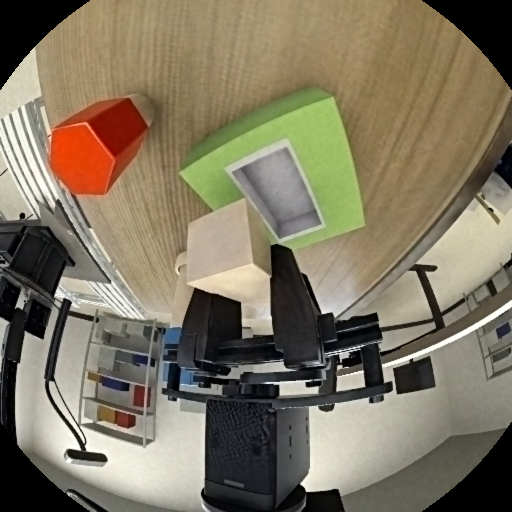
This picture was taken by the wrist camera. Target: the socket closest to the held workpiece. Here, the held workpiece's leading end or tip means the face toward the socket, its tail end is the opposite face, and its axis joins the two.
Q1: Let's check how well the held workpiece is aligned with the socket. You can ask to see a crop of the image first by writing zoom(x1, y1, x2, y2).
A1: zoom(100, 50, 400, 350)
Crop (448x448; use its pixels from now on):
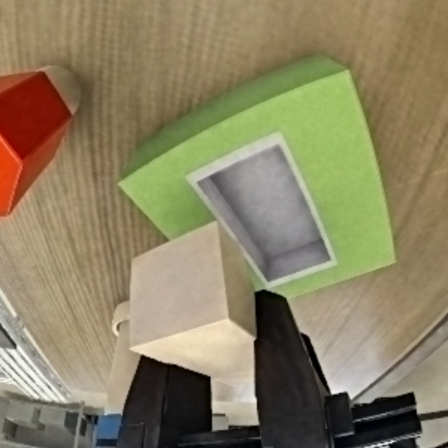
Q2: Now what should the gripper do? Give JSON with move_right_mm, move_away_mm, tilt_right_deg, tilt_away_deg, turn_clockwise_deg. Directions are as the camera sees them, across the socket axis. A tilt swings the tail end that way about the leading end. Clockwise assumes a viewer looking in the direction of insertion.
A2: {"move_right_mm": 21.4, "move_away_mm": 2.8, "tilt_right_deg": -4, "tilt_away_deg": -10, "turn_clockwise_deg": -1}
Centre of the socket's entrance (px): x=273, y=224
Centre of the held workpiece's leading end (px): x=223, y=285
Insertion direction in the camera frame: [-0.02, -0.80, 0.59]
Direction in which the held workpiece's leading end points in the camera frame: [-0.11, -0.89, 0.44]
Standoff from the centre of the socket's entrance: 35.2 mm
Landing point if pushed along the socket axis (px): x=223, y=223
